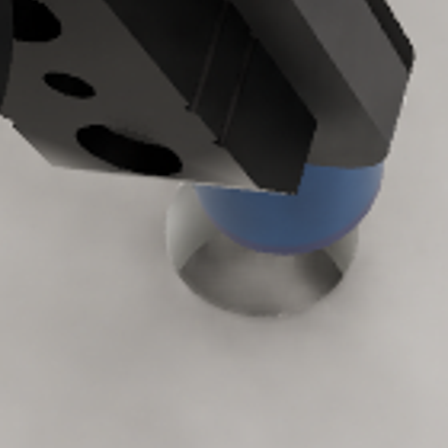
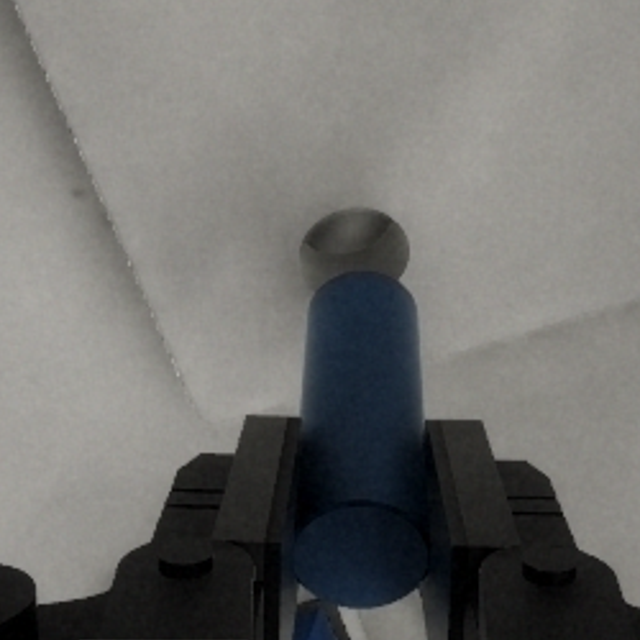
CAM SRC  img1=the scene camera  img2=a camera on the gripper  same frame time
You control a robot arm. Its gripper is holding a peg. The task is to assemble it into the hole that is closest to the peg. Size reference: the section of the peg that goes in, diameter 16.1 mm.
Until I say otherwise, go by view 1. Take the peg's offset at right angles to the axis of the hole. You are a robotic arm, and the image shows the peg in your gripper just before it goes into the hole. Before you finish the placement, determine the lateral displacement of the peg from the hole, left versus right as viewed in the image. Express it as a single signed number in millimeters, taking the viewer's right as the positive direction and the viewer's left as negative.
+2.1 mm
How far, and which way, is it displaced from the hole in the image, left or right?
2.1 mm right
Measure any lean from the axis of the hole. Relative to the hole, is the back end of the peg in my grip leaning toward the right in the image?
No
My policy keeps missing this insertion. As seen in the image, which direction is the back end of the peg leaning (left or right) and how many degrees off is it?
Left, 6 degrees
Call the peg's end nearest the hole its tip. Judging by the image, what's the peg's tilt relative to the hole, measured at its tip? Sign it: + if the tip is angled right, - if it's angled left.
6°
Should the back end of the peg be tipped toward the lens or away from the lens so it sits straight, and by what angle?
Away from the lens, 7°
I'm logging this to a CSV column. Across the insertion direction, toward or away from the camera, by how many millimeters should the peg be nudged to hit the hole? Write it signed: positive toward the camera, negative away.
-0.9
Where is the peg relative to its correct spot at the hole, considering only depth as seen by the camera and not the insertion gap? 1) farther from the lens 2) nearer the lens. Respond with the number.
2
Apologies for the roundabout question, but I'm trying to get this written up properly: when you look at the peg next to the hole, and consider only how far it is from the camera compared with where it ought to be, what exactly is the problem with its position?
It's too close to the camera
